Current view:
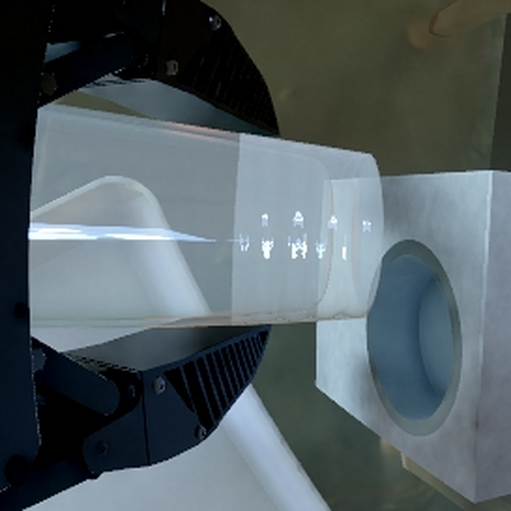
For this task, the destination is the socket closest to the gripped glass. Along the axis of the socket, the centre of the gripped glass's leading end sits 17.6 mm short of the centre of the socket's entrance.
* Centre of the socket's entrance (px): (407, 338)
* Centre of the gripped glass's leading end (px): (365, 236)
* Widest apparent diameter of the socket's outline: 166 px
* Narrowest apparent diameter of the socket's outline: 80 px
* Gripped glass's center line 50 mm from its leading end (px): (197, 227)
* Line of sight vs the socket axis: 61.9°
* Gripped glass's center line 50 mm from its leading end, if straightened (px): (199, 227)
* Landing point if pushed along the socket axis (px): (417, 238)
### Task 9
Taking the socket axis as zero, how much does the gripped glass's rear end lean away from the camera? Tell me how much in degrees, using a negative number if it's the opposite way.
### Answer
11.7
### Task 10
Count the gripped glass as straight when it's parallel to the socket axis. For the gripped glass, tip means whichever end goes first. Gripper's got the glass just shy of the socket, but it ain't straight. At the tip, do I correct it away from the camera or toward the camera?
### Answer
Away
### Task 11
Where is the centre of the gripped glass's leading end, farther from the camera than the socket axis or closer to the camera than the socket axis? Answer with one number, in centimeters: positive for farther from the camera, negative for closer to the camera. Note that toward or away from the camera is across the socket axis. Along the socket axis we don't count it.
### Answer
-0.79
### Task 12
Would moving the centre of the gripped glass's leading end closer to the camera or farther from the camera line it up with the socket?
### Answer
Farther
